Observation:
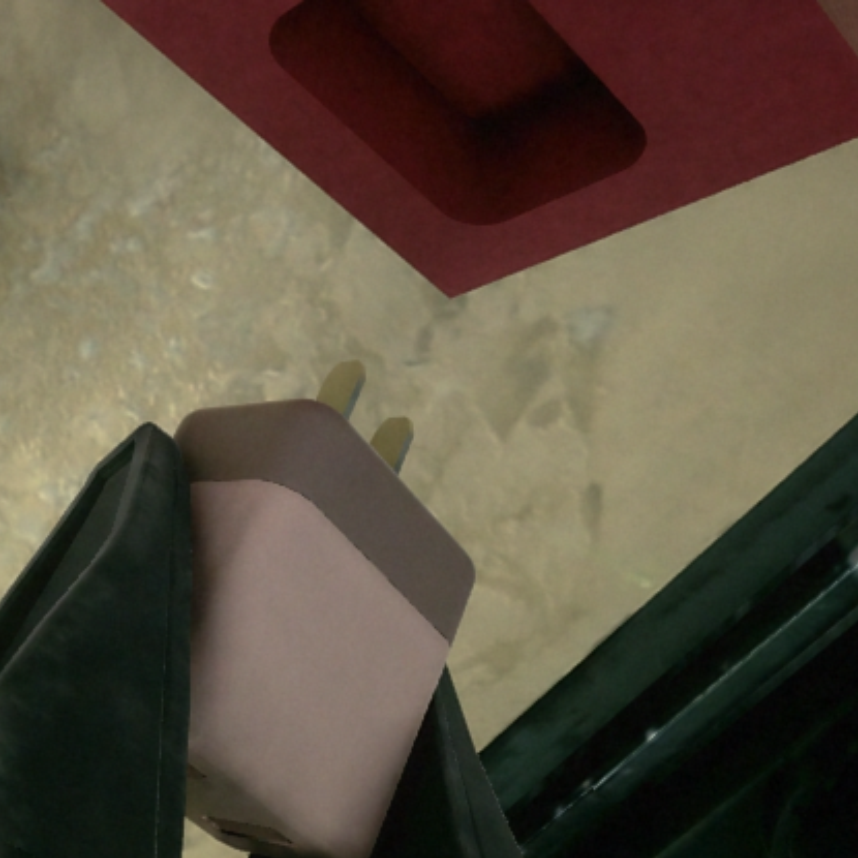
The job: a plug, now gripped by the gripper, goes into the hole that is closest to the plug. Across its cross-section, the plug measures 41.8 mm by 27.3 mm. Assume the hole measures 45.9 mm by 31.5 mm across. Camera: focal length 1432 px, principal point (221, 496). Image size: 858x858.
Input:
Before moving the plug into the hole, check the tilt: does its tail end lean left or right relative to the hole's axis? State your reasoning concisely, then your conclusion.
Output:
Leading end at (376, 391)
50 mm back along its center line: (241, 712)
If it were straight, that would be at (318, 732)
The difference has a component of 79.9 px left
At about 8.15 px/mm, that's 79.9 / 8.15 = 9.8 mm
Its tail end leans asin(9.8 / 50) = 11° that way, so its leading end points right
Final answer: Left
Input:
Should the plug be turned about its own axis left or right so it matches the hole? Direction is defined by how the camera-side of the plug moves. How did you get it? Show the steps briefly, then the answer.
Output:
Across its leading end, its midline runs from (349, 360) to (402, 422)
Matched to the hole, that would run from (344, 360) to (407, 421)
So it's rolled about 7° right
Final answer: Left
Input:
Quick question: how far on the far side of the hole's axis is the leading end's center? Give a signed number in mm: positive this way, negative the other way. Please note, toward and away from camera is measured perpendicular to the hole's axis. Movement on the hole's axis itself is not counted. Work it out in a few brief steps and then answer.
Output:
Leading end at (376, 391), hole at (458, 94)
Gap along the axis ≈ 25.8 mm
Pushed straight in, it lands at (401, 245)
Its miss has a component of 156.5 px away from the camera
Scale that way ≈ 4.97 px/mm
Offset = 156.5 / 4.97 = 31.5 mm
Final answer: 31.5
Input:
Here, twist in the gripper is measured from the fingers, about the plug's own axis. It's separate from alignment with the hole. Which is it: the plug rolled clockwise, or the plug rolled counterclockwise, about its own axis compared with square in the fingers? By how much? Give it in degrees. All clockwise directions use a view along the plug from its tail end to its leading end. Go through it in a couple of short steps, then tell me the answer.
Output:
Across its leading end, its midline runs from (349, 360) to (402, 422)
Square in the fingers, that would run from (341, 361) to (410, 421)
So it's rolled about 12° clockwise
Final answer: 12° clockwise
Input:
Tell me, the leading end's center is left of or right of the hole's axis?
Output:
Left
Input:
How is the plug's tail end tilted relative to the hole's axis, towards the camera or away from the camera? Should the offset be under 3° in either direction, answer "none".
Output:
none
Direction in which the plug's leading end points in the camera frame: [0.38, -0.82, 0.42]
